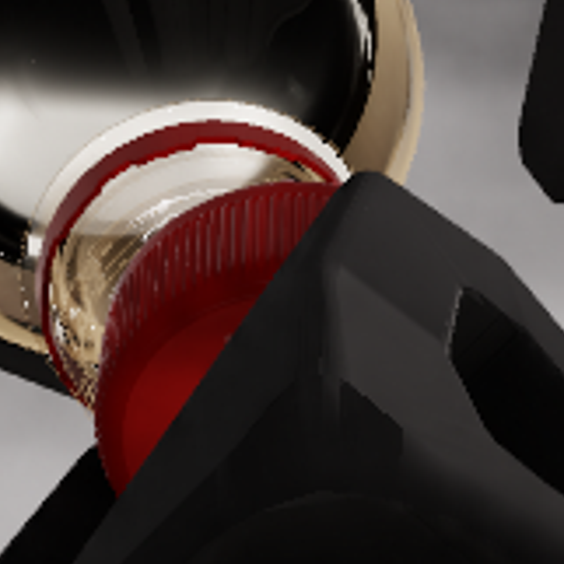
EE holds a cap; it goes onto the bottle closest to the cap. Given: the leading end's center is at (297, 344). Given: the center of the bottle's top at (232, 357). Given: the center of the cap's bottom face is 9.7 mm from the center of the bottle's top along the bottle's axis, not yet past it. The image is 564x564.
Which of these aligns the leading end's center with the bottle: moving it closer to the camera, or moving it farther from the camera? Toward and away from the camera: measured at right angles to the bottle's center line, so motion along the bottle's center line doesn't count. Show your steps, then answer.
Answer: Leading end at (297, 344), bottle at (232, 357)
Gap along the axis ≈ 9.7 mm
Pushed straight on, it lands at (275, 289)
Its miss has a component of 48.4 px closer to the camera
Scale that way ≈ 10.65 px/mm
Offset = 48.4 / 10.65 = 4.5 mm
Final answer: Farther

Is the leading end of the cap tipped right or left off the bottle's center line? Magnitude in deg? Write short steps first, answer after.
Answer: Leading end at (297, 344)
10 mm back along its center line: (296, 420)
If it were straight, that would be at (322, 408)
The difference has a component of 28.8 px left
At about 13.7 px/mm, that's 28.8 / 13.7 = 2.1 mm
Its tail end leans asin(2.1 / 10) = 12° that way, so its leading end points right
Final answer: Right, 12°

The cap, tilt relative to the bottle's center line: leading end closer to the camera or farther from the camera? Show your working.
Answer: Leading end at (297, 344)
10 mm back along its center line: (296, 420)
If it were straight, that would be at (322, 408)
The difference has a component of 4.3 px farther from the camera
At about 11.72 px/mm, that's 4.3 / 11.72 = 0.4 mm
Its tail end leans asin(0.4 / 10) = 2° that way, so its leading end points closer to the camera
Final answer: Closer

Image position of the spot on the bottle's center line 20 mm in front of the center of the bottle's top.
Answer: (275, 485)

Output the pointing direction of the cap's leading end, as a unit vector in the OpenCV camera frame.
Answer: [-0.02, -0.44, 0.90]
